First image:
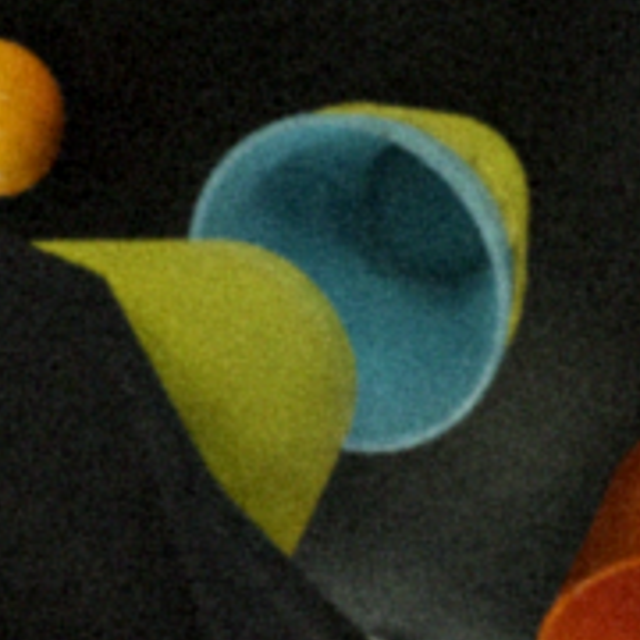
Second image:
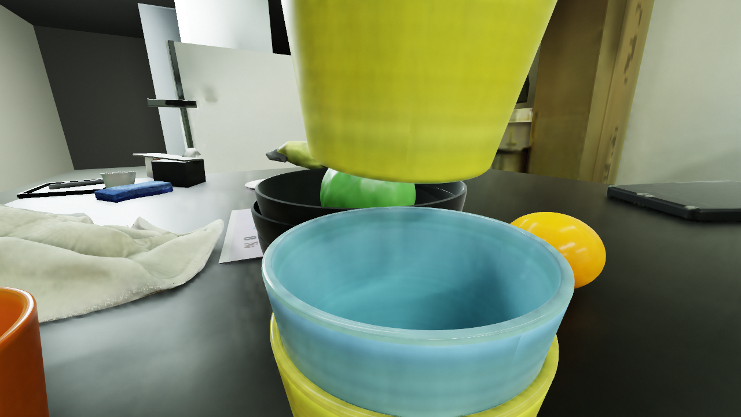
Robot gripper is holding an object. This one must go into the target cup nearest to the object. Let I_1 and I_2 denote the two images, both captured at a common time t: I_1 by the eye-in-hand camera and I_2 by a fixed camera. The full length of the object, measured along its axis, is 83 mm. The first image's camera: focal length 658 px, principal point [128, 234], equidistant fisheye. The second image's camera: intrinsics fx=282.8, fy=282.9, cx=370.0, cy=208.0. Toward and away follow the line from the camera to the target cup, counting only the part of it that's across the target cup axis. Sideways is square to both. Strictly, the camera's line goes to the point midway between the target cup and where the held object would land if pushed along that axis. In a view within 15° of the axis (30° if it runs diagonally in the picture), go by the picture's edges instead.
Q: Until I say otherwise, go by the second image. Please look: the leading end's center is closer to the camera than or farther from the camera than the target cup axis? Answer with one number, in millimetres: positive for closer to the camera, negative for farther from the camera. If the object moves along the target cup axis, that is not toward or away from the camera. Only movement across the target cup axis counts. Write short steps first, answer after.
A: The second image: leading end at [397, 156], target cup at [407, 242]
The first image: leading end at [231, 371], target cup at [332, 296]
Let g be the gap along the axis, d the offset away from the second image's camera, and s the offset to the right in the second image
s ≈ -3.4 mm
In the second image it looks 26.8 mm out along the axis: 0.93 g + 0.38 d + 0.01 s = 26.8
In the first image it looks 25.4 mm out along the axis: 0.55 g + 0.81 d - 0.22 s = 25.4
Solving: g = 22.7 mm, d = 15.0 mm
Answer: -15.0
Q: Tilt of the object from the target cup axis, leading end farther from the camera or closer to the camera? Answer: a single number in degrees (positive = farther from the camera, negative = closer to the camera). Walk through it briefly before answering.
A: Leading end at [397, 156]
30 mm back along its center line: [408, 47]
If it were straight, that would be at [399, 50]
The difference has a component of 4.4 px closer to the camera
At about 0.98 px/mm, that's 4.4 / 0.98 = 4.5 mm
Its back end leans asin(4.5 / 30) = 9° that way, so its leading end points farther from the camera
Answer: 9
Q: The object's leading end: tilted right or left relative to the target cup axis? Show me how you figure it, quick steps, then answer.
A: Leading end at [397, 156]
30 mm back along its center line: [408, 47]
If it were straight, that would be at [399, 50]
The difference has a component of 8.6 px right
At about 3.6 px/mm, that's 8.6 / 3.6 = 2.4 mm
Its back end leans asin(2.4 / 30) = 5° that way, so its leading end points left
Answer: left
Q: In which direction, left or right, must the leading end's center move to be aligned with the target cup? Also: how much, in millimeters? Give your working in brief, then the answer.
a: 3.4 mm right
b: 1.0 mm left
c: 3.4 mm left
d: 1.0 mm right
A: Leading end at [397, 156], target cup at [407, 242]
Gap along the axis ≈ 22.8 mm
Pushed straight in, it lands at [396, 224]
Its miss has a component of 10.9 px left
Scale that way ≈ 3.24 px/mm
Offset = 10.9 / 3.24 = 3.4 mm
Answer: a
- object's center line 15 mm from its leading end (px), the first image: [192, 396]
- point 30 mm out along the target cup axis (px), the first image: [260, 353]
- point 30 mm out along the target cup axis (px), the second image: [410, 133]
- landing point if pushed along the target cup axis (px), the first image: [286, 329]
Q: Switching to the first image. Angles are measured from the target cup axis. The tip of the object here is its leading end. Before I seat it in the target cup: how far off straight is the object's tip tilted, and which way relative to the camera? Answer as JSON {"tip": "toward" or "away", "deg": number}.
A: {"tip": "away", "deg": 9}
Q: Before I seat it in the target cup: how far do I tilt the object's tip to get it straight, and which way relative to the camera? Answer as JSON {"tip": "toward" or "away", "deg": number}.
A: {"tip": "toward", "deg": 9}
